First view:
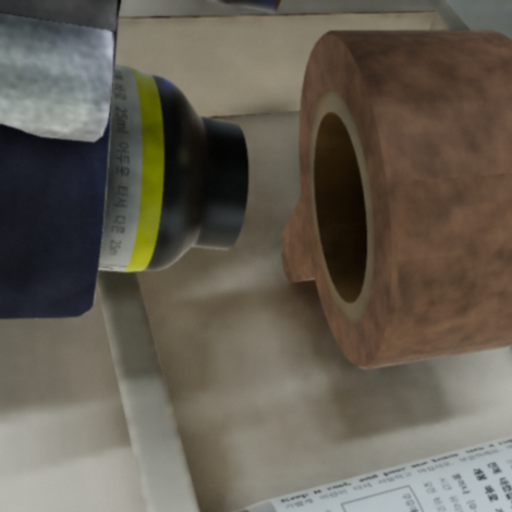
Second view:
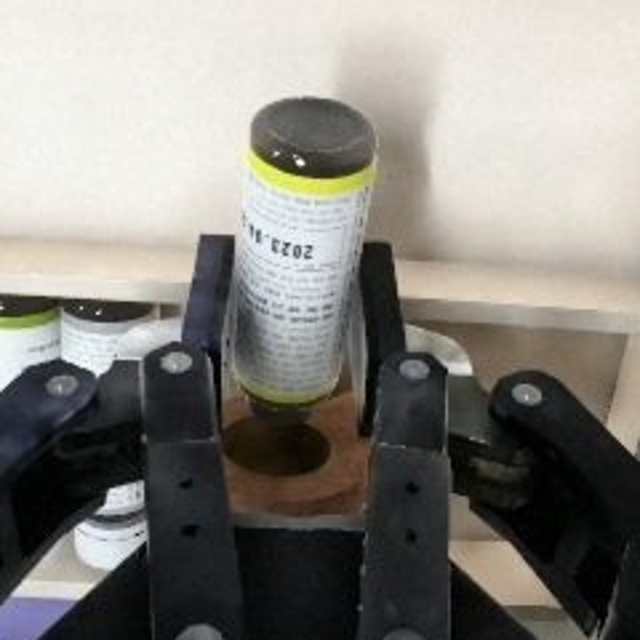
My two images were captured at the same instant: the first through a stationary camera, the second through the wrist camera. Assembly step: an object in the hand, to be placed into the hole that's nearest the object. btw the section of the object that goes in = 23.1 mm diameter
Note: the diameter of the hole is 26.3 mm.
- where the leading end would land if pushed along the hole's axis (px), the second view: (275, 456)
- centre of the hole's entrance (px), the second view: (275, 444)
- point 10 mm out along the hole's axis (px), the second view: (279, 407)
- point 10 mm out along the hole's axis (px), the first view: (268, 217)
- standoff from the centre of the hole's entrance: 15.2 mm
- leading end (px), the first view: (228, 187)
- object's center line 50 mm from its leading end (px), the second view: (304, 215)
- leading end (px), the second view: (282, 400)
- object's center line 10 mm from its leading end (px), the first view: (148, 175)
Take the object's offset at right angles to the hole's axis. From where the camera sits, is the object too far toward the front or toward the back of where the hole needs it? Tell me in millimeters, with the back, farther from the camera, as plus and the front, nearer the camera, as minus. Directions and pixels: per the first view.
-3.2 mm
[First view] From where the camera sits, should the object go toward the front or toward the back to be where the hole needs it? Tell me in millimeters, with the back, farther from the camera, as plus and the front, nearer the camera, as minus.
+3.2 mm
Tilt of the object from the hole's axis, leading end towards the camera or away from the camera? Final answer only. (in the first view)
away
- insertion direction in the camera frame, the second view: [-0.13, 0.88, 0.45]
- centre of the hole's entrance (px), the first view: (338, 211)
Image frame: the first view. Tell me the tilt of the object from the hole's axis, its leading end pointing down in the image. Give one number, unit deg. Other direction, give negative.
11
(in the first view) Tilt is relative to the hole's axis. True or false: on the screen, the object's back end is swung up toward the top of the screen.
True
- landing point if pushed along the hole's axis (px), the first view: (340, 179)
